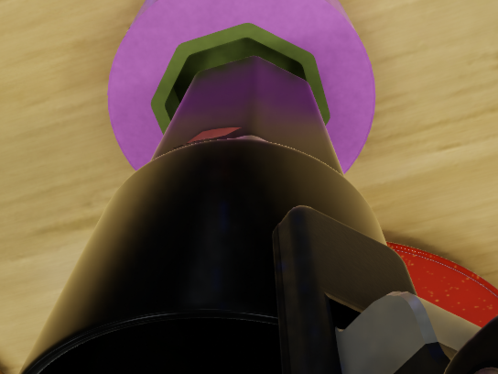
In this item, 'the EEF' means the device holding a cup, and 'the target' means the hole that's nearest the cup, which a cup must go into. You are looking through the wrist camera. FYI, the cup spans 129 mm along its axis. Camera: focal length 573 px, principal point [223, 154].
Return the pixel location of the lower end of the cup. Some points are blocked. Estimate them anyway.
[247, 125]
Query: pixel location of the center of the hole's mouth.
[240, 110]
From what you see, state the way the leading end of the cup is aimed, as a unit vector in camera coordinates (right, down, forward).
[0.07, -0.49, 0.87]
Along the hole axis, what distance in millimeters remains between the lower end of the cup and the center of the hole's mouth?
15.7 mm
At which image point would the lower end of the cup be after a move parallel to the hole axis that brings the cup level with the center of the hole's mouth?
[247, 106]
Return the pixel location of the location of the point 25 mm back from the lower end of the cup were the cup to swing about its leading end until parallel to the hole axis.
[248, 160]
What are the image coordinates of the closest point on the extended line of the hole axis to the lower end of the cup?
[240, 129]
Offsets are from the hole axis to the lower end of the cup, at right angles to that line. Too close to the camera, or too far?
Too close.
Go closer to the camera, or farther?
Farther.
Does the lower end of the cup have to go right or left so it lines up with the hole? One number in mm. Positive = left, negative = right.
2.7
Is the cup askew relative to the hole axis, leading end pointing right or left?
Right
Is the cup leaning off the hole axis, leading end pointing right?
Yes
